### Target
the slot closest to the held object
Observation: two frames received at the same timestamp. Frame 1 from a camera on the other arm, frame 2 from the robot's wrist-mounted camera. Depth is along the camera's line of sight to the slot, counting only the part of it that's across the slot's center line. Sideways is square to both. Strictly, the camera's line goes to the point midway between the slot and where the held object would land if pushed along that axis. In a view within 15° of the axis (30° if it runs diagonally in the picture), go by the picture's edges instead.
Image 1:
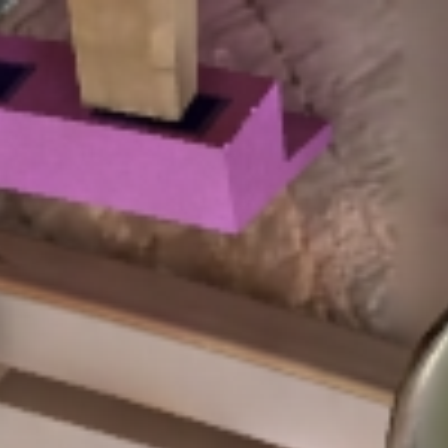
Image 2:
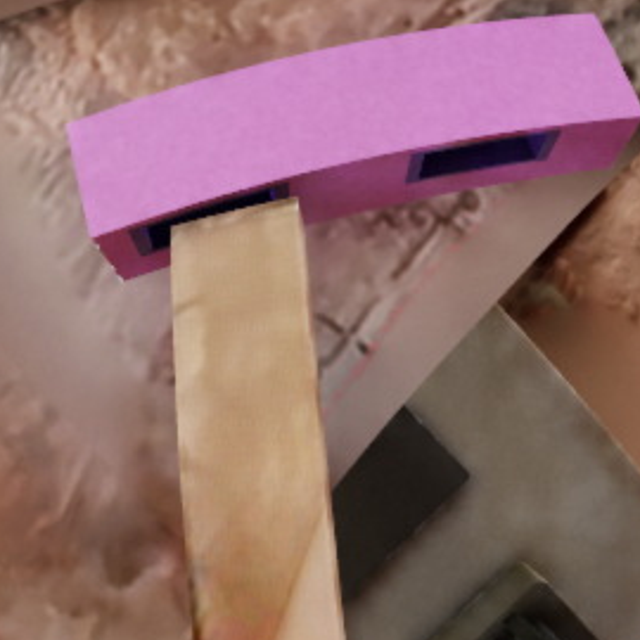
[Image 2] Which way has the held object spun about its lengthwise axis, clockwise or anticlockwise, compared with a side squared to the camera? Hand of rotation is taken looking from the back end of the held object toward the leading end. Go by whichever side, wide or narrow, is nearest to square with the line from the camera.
anticlockwise
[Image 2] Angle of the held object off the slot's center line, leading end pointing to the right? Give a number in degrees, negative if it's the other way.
10
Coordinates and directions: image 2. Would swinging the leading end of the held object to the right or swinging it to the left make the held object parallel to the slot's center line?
left
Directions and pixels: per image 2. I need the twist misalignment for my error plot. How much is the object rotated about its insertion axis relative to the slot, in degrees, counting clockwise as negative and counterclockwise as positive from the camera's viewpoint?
6°
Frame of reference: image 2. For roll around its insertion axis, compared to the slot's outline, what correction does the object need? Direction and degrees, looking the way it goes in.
Clockwise 6°
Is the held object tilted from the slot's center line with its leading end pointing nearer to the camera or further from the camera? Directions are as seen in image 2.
further
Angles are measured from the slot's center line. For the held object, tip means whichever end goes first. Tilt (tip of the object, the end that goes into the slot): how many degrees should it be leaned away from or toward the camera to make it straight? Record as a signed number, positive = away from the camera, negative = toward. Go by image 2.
-8°
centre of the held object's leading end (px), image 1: (140, 98)
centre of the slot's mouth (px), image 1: (160, 106)
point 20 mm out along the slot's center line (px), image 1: (152, 59)
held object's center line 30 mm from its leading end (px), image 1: (134, 39)
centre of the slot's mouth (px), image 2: (211, 219)
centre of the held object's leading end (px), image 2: (237, 220)
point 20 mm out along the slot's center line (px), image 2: (229, 283)
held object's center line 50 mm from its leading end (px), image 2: (250, 389)
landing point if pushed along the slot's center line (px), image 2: (234, 210)
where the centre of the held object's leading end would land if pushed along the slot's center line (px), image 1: (141, 105)
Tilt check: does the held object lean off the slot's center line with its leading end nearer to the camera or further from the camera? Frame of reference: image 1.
further
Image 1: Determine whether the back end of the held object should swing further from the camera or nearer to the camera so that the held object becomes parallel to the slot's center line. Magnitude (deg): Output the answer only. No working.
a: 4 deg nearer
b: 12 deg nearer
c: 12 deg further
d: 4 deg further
c
